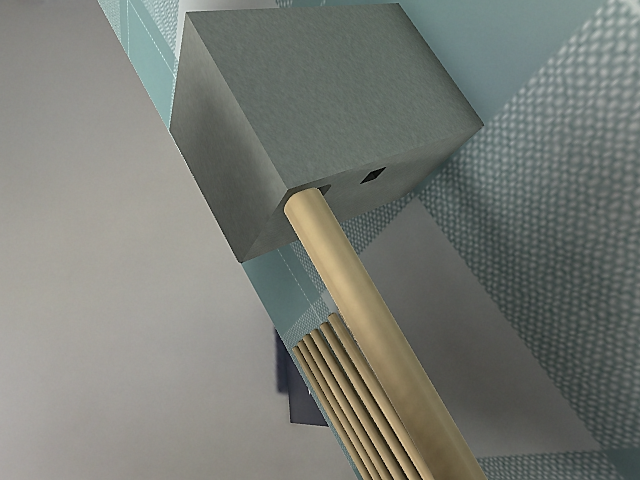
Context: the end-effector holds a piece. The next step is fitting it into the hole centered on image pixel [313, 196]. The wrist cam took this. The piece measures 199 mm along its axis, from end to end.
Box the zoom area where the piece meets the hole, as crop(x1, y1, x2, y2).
crop(190, 110, 460, 380)
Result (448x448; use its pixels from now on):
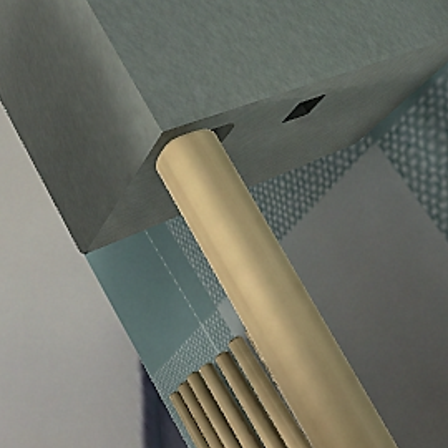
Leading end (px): (181, 145)
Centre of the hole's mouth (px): (204, 143)
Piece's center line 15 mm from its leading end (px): (259, 280)
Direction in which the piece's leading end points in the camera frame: [-0.48, -0.85, 0.20]
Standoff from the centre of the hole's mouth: 1 mm
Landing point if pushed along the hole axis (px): (175, 133)
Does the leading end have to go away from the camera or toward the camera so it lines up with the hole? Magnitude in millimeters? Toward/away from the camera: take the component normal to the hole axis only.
Away, 8 mm
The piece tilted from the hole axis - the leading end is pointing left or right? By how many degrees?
0°
